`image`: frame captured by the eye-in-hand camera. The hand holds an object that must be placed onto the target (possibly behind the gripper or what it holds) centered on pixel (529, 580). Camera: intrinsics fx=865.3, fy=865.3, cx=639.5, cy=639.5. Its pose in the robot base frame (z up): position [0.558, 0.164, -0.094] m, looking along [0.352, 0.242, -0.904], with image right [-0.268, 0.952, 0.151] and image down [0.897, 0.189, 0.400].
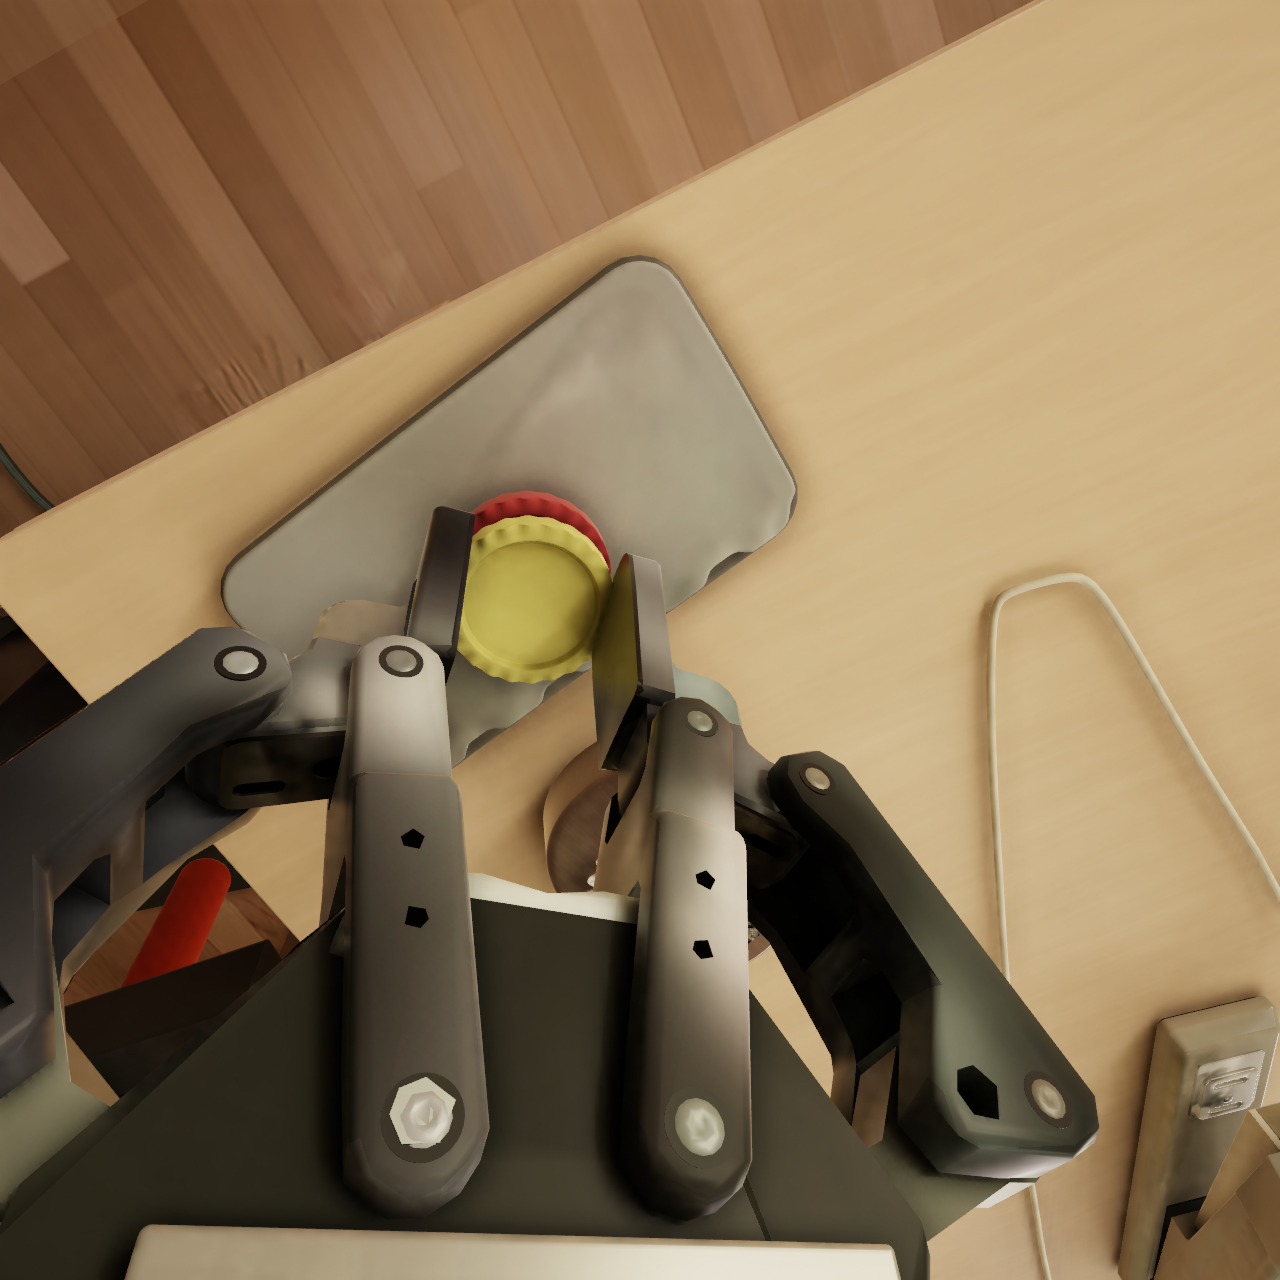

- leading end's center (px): (529, 595)
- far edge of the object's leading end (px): (536, 669)
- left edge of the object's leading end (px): (443, 604)
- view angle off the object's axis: 22 degrees
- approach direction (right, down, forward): [-0.15, -0.40, 0.90]
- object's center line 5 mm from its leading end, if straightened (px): (530, 605)
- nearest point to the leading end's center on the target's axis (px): (529, 583)

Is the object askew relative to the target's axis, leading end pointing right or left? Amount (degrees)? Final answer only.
left, 1 degree

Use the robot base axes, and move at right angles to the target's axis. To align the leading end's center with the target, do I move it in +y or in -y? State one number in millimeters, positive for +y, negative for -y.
0

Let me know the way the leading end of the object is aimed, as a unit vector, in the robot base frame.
[-0.02, -0.02, -1.00]

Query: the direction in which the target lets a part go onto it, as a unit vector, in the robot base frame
[0.00, 0.00, -1.00]

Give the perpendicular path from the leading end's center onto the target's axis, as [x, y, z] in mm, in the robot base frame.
[-2.4, -0.5, 0.0]

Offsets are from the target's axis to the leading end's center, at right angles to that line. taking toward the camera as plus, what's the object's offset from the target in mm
-2 mm

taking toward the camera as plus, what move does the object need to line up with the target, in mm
+2 mm
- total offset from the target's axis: 2 mm
